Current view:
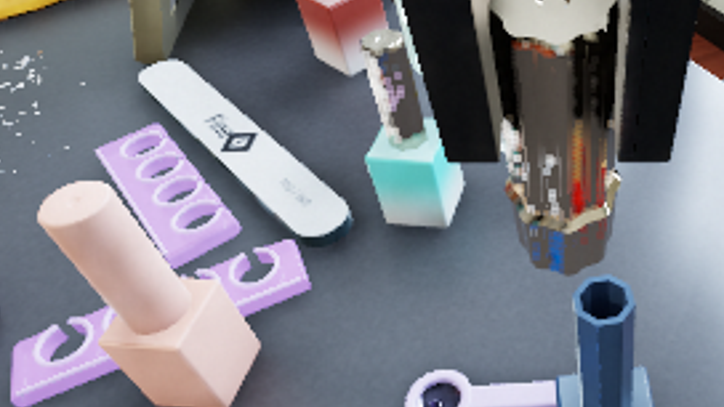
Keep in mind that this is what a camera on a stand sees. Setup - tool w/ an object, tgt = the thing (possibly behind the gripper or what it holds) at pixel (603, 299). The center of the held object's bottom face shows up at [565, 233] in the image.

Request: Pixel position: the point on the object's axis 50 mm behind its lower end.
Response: [554, 20]

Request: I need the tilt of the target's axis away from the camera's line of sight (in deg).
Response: 36°

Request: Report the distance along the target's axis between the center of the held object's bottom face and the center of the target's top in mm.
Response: 27 mm

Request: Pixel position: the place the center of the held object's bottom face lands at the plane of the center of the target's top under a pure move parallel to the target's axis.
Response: [572, 319]

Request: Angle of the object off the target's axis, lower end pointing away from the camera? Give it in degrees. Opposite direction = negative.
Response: +11

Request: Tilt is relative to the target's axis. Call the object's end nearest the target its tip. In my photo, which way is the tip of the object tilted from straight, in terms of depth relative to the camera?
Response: Away from the camera

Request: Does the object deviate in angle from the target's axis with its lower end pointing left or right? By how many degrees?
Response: left, 1°

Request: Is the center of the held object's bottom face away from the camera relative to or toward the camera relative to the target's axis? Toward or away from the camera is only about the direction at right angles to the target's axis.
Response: toward

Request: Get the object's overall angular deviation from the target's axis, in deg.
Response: 11°
